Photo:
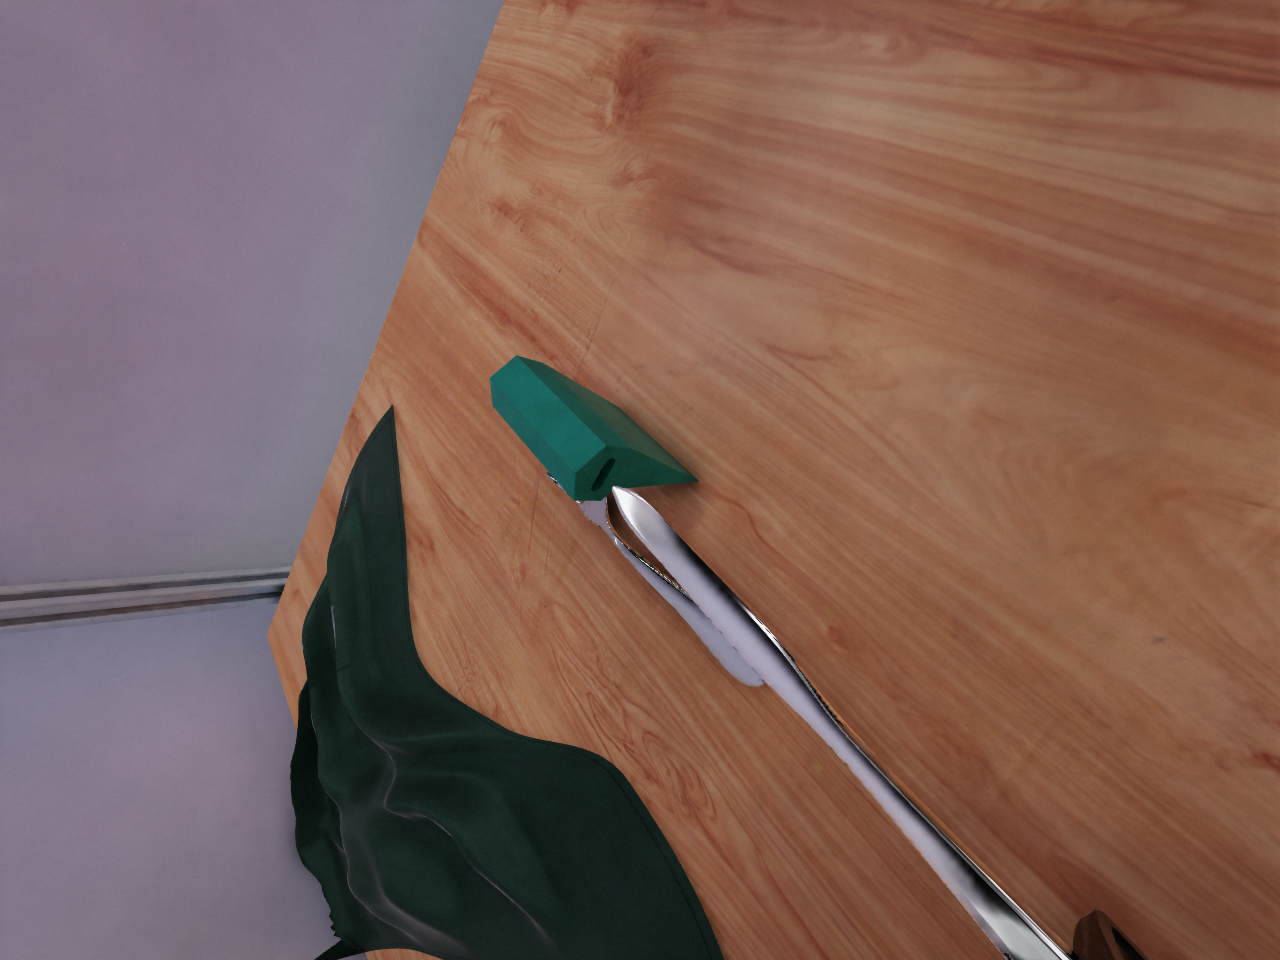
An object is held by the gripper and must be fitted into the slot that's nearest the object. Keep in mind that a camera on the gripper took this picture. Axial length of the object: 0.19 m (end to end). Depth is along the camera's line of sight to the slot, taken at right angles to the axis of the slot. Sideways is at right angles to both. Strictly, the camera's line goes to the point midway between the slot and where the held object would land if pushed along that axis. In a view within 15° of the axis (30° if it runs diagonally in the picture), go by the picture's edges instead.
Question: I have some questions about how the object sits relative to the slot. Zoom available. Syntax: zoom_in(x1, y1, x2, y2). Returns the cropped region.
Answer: zoom_in(540, 430, 700, 590)
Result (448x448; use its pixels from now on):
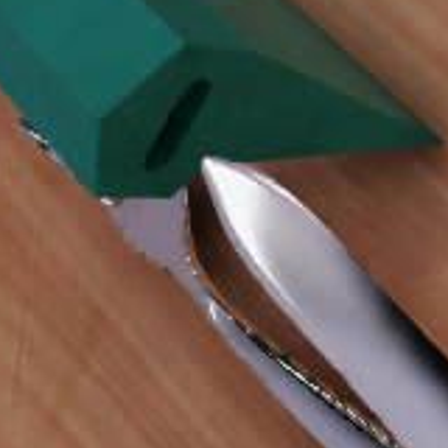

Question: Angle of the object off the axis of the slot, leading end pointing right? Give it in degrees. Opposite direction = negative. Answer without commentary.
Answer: +1

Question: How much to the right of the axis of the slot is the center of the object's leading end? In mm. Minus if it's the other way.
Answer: -0.4

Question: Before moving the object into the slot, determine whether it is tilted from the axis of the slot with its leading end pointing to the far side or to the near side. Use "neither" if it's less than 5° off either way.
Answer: neither

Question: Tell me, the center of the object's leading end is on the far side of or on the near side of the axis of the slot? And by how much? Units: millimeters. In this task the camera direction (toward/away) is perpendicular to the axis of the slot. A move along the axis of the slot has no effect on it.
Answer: 4.8 mm to the near side

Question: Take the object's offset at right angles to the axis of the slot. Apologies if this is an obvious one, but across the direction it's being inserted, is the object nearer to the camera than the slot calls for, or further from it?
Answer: nearer
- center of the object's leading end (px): (206, 161)
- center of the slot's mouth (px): (177, 125)
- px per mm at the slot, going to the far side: 4.4
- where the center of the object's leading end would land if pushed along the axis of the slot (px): (159, 111)
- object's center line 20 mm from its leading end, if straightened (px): (308, 270)
